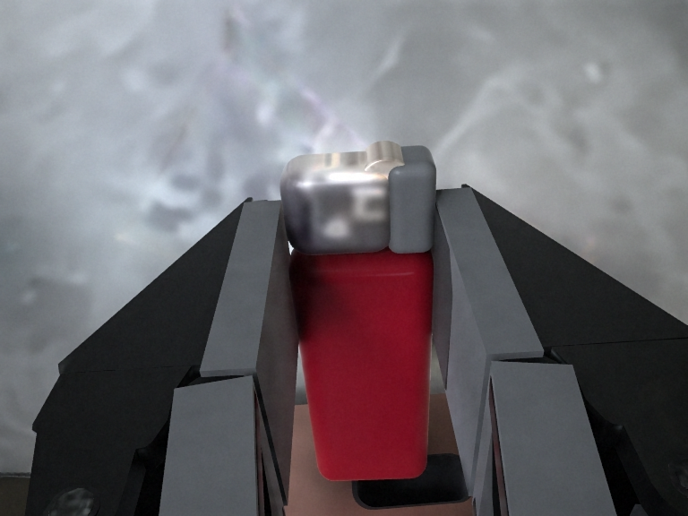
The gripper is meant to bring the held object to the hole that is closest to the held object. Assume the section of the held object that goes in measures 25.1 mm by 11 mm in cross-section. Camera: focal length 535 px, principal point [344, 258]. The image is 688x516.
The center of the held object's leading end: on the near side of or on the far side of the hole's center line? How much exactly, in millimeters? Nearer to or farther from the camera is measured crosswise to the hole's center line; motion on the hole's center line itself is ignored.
2 mm to the far side

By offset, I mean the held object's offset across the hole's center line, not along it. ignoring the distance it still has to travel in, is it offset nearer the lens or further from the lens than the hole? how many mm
further from the lens, 2 mm

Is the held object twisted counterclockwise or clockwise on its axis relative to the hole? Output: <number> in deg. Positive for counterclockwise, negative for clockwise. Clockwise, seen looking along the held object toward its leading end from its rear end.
-3.2

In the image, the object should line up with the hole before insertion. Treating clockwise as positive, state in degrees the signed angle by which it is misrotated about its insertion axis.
+3.2°

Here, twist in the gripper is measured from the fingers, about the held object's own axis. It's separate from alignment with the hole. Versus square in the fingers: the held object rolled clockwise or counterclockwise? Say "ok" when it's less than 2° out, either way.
ok

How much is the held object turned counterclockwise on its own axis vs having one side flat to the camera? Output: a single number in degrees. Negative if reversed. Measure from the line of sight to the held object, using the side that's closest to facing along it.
-0.1

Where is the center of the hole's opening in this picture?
[411, 480]

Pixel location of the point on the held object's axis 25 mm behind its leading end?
[368, 393]

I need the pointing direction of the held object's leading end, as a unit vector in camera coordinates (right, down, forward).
[0.06, 0.82, 0.57]

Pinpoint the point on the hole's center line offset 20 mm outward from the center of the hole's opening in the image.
[413, 425]

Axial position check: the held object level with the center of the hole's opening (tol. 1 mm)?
no

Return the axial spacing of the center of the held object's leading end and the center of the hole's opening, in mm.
3

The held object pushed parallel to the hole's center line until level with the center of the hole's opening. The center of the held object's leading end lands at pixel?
[372, 473]

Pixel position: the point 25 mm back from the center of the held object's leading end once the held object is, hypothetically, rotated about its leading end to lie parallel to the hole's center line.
[368, 393]
